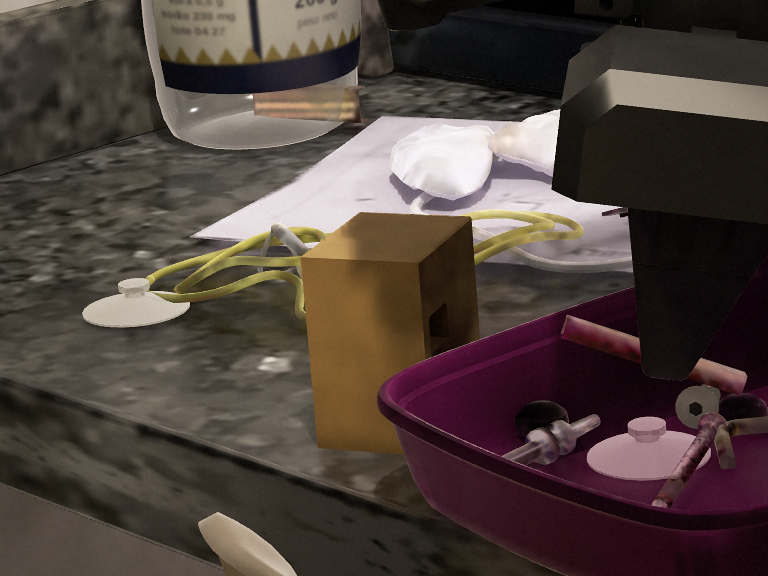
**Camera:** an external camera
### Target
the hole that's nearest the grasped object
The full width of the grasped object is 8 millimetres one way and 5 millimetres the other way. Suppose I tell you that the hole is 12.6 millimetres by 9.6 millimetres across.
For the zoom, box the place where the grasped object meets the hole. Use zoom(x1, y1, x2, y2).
zoom(350, 120, 710, 480)
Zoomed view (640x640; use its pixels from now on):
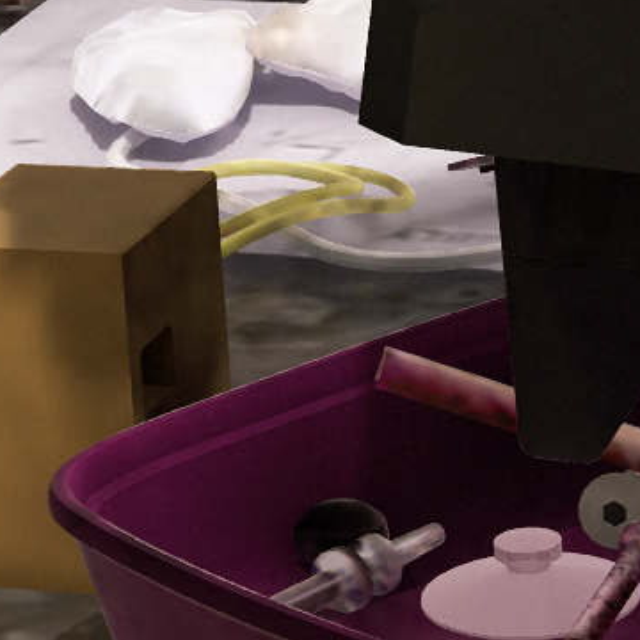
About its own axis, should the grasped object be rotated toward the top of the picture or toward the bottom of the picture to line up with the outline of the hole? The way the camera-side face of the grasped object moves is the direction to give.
down
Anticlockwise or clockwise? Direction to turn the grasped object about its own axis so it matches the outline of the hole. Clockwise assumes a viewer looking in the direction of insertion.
anticlockwise
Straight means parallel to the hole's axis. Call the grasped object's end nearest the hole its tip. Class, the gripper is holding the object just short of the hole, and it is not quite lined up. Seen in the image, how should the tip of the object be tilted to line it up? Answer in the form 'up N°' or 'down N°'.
down 14.7°
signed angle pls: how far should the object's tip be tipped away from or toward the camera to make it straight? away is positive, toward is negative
+22.1°
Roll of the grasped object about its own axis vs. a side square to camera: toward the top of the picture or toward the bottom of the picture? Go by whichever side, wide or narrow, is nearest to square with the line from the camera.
down
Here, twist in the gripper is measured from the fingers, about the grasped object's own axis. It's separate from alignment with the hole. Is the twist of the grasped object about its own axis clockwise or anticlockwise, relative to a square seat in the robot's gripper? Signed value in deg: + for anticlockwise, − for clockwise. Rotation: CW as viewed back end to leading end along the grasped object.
-14.2
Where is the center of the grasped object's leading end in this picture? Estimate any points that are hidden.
x=380, y=366
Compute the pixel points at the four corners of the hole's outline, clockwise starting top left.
x=139, y=351, x=171, y=322, x=176, y=386, x=144, y=416
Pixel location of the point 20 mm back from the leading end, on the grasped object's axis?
x=518, y=410
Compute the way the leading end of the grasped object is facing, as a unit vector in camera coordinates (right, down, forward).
[-0.95, -0.31, 0.00]
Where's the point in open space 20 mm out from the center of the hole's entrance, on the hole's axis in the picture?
x=292, y=376
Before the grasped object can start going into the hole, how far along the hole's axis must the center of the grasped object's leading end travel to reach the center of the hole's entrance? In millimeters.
33 mm
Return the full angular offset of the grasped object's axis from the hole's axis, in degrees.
26.4
